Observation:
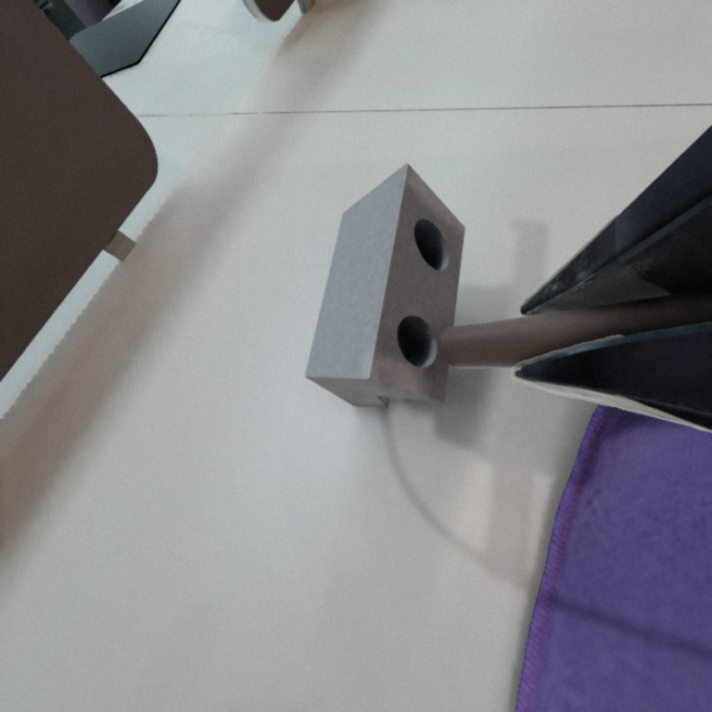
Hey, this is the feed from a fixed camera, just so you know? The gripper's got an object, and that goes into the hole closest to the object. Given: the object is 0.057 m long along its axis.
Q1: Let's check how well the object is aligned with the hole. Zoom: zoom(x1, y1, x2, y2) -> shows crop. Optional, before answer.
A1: zoom(340, 220, 690, 570)
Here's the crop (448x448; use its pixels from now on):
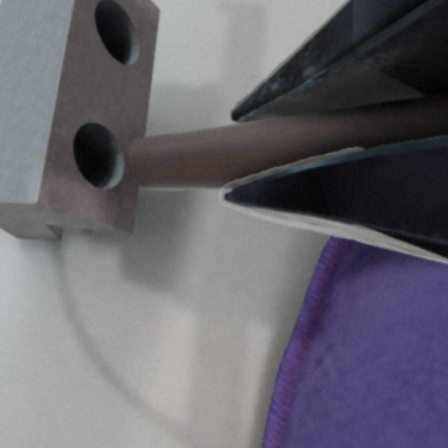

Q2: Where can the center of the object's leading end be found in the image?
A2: [145, 164]

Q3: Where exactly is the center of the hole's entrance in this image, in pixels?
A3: [100, 156]

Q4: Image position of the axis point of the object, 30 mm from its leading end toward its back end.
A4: [303, 152]

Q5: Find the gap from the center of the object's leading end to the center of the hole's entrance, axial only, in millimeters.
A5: 6.0 mm

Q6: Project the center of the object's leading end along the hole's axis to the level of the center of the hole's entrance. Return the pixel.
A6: [123, 165]

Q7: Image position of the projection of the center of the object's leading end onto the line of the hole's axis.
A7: [122, 154]

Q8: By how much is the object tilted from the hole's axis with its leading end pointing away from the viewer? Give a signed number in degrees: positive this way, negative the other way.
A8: 1.1

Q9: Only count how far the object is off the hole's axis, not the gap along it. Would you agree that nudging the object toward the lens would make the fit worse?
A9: No

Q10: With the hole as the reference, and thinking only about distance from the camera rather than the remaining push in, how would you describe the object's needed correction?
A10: Closer to the camera

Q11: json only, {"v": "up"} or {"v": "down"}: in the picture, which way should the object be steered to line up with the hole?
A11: {"v": "up"}

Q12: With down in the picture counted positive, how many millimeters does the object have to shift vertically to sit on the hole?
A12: -2.8 mm
